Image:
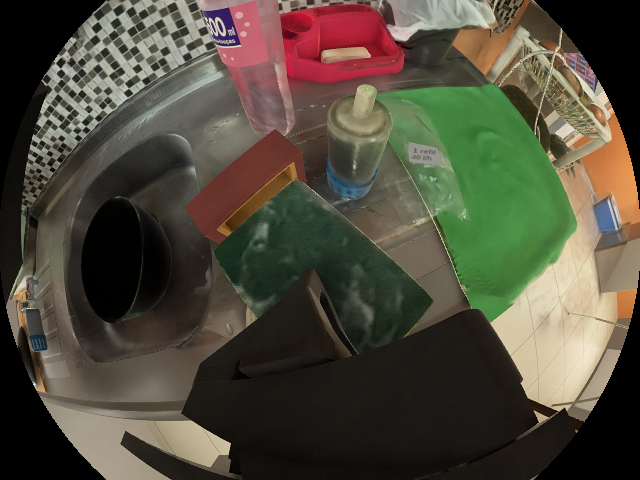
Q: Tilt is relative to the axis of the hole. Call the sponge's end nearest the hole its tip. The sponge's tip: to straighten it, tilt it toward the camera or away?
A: Toward, by 13°.
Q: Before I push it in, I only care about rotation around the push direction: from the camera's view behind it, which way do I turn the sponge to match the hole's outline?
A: Counterclockwise
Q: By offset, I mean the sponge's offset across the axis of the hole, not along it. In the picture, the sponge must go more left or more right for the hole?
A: More right
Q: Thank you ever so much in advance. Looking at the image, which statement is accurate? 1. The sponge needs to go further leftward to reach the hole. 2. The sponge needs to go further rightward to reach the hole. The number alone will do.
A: 2
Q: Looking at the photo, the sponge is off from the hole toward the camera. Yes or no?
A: Yes
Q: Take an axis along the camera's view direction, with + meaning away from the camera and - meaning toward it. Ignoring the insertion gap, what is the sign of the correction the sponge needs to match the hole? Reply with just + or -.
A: +
